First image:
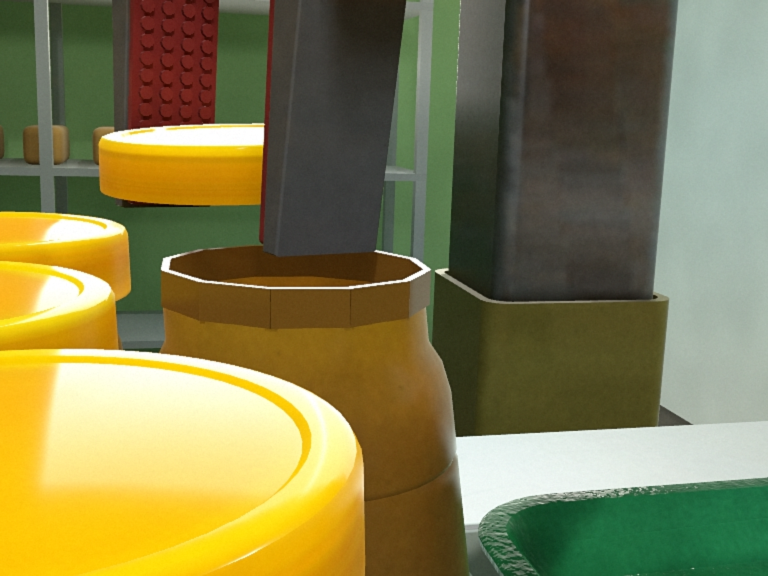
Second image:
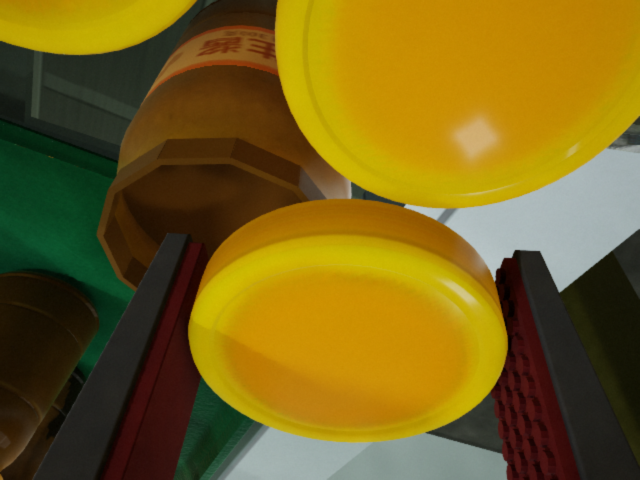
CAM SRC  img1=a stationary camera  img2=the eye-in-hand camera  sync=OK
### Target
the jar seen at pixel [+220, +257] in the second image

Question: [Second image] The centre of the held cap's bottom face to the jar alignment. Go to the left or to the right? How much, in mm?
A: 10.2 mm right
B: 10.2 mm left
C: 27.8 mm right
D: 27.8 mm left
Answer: D
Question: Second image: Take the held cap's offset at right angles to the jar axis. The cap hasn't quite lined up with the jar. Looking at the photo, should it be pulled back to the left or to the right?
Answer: It should be pulled back to the left.
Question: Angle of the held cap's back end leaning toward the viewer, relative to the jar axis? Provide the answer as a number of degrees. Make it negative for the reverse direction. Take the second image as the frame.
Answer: 3
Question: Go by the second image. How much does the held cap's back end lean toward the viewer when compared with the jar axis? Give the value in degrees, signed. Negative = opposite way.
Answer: 3
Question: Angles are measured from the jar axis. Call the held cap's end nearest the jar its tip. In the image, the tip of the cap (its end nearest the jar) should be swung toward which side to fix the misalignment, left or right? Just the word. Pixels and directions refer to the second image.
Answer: left
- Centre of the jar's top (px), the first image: [296, 263]
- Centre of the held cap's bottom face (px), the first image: [241, 184]
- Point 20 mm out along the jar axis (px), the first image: [297, 160]
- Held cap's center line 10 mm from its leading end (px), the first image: [239, 137]
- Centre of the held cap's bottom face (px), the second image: [345, 319]
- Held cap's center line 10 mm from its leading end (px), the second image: [344, 360]
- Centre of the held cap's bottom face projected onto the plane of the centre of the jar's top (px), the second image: [346, 271]
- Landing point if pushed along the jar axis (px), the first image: [241, 244]
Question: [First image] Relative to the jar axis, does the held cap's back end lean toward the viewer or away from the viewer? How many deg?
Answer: 3 degrees toward
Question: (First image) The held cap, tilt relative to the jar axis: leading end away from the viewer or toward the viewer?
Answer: Away
